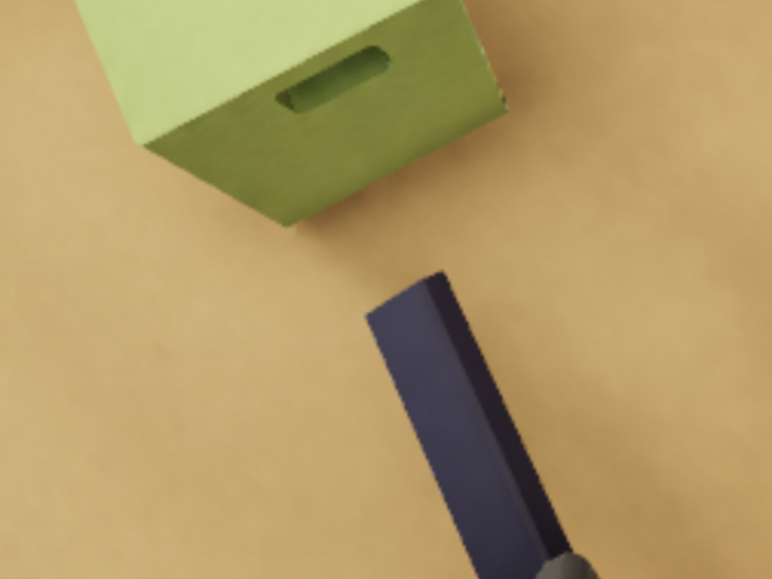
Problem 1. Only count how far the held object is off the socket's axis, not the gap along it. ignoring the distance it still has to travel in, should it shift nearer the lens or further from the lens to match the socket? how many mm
further from the lens, 2.8 mm

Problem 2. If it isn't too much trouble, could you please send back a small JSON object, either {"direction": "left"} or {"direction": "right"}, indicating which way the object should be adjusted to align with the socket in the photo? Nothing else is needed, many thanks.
{"direction": "right"}

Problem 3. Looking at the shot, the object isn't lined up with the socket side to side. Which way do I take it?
Right

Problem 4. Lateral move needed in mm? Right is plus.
3.5 mm
